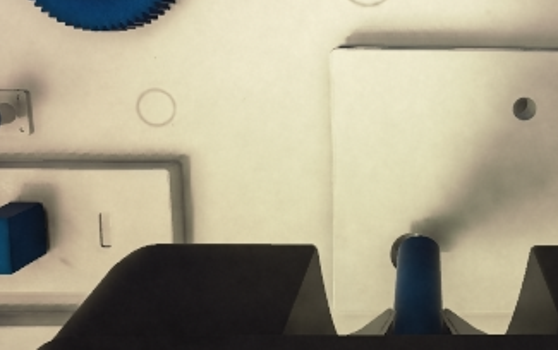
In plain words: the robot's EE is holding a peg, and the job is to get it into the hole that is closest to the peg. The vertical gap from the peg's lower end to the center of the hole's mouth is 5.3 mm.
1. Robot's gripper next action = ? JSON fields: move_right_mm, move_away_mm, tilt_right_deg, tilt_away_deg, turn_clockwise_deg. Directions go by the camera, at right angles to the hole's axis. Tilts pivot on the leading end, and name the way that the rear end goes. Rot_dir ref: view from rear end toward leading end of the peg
{"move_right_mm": -3.5, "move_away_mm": 3.8, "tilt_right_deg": 1, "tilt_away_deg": -14, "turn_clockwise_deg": 0}
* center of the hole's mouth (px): (409, 254)
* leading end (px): (419, 251)
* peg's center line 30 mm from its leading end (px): (418, 317)
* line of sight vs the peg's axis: 41°
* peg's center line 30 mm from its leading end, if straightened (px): (419, 297)
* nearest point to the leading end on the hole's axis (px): (409, 261)
